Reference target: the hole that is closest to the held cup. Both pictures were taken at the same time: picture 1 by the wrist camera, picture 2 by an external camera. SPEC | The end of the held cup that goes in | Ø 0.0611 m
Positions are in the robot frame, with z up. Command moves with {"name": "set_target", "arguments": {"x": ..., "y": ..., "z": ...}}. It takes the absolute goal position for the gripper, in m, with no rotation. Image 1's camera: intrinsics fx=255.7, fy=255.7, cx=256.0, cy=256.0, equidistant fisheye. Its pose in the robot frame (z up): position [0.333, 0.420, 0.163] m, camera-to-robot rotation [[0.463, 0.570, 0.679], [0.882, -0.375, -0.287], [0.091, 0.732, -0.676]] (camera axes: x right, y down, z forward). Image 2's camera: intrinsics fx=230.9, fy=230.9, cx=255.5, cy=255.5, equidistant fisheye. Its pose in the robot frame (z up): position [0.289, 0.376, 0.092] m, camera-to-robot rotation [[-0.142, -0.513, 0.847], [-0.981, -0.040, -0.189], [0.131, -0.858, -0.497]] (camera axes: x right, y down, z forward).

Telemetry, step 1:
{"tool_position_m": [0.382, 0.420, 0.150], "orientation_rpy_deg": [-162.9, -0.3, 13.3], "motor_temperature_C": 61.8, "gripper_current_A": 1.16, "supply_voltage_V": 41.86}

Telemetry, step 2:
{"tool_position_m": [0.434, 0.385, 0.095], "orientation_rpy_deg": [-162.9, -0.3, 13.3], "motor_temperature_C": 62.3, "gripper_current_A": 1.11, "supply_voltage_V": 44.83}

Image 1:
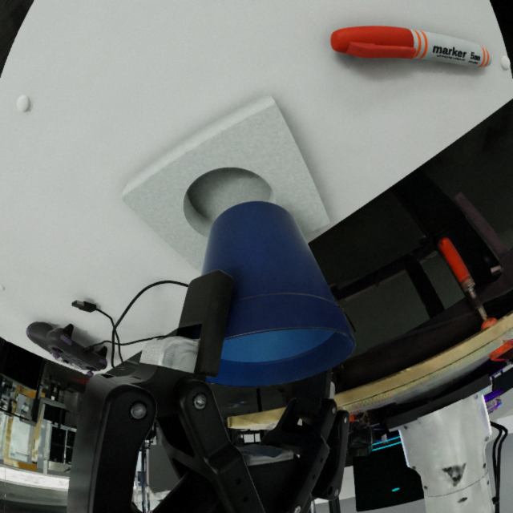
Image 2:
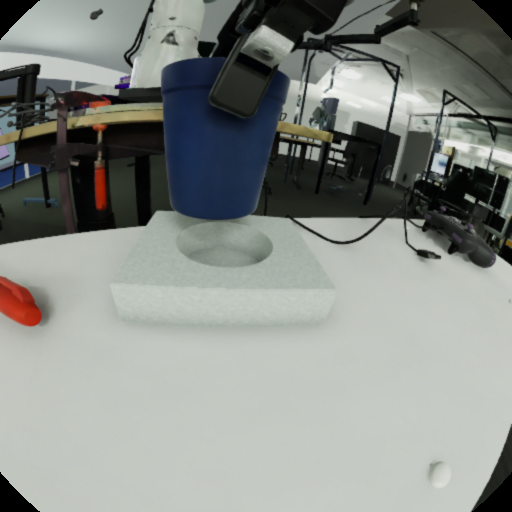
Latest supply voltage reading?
44.83 V

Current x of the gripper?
0.434

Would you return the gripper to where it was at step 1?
{"name": "set_target", "arguments": {"x": 0.382, "y": 0.420, "z": 0.150}}
